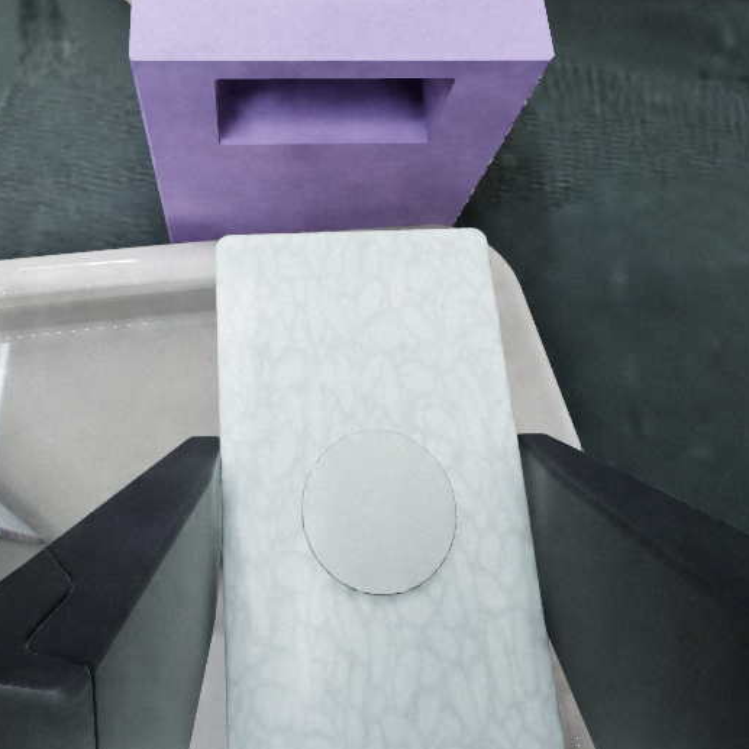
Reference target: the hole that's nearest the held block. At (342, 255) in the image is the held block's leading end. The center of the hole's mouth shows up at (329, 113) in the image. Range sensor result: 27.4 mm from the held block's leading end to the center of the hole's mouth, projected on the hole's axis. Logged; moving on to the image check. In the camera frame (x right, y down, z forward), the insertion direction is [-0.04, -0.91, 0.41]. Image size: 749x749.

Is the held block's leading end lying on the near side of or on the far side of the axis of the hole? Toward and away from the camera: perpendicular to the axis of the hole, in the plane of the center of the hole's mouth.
near side
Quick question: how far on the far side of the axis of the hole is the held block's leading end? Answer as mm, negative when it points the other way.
-6.4
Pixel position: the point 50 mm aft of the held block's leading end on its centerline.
(375, 645)
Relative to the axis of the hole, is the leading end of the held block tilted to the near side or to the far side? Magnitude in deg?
near side, 1°
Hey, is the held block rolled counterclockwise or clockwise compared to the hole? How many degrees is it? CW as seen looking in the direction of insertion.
clockwise, 1°
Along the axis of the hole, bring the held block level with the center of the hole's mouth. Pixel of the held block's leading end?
(332, 92)
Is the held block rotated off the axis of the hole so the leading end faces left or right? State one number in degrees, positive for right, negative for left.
-1
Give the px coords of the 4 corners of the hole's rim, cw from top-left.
(214, 78), (455, 78), (428, 142), (218, 144)
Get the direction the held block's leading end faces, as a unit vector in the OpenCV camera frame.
[-0.05, -0.92, 0.40]
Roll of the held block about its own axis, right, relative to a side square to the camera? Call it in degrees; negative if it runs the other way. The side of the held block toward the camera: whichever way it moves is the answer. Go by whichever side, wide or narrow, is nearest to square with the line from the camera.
+9
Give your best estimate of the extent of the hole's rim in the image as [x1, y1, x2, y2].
[214, 78, 455, 144]
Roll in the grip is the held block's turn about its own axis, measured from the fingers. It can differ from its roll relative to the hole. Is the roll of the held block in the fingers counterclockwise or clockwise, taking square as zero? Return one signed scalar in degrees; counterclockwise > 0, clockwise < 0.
-4
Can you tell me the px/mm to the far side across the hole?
3.0
